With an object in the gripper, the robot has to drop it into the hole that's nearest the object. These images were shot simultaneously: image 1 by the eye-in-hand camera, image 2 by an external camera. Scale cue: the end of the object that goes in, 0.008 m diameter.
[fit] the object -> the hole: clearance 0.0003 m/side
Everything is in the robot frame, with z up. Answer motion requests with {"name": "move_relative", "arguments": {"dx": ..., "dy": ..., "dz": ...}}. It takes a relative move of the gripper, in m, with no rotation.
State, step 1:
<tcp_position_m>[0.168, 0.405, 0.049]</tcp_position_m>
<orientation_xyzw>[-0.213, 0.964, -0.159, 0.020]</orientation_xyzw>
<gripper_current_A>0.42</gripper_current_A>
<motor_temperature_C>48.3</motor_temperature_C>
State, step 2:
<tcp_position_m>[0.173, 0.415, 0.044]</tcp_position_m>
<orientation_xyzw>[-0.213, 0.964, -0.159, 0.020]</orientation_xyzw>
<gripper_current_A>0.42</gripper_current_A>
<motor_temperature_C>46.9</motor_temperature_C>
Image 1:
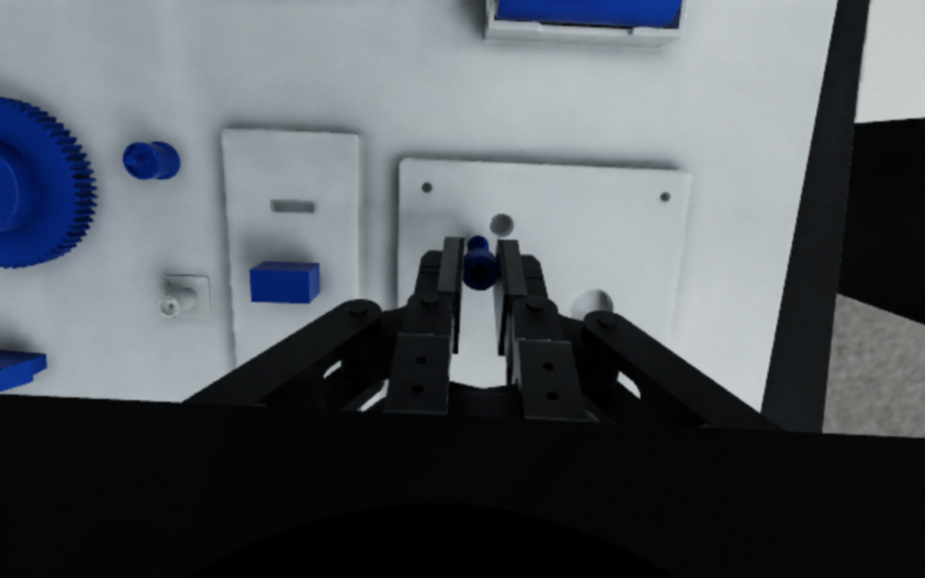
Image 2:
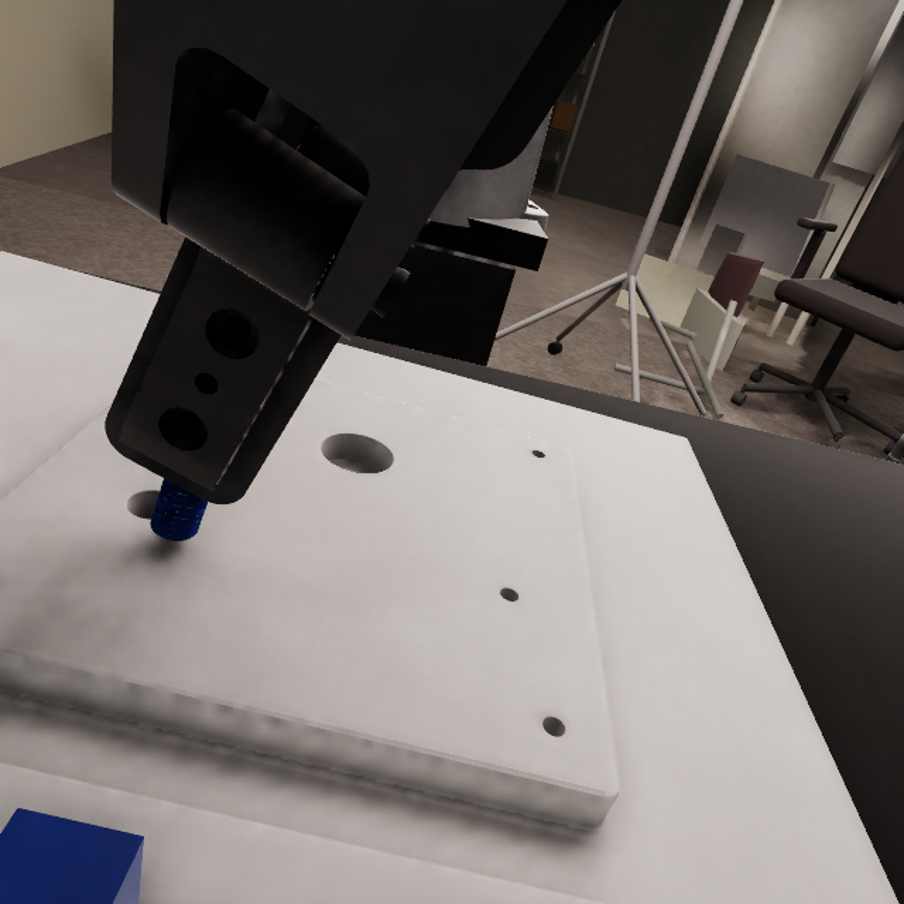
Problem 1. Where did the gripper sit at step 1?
[0.168, 0.405, 0.049]
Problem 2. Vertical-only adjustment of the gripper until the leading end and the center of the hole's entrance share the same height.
{"name": "move_relative", "arguments": {"dx": 0.000, "dy": 0.000, "dz": -0.003}}
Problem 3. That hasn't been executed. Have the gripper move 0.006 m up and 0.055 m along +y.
{"name": "move_relative", "arguments": {"dx": 0.000, "dy": 0.055, "dz": 0.006}}
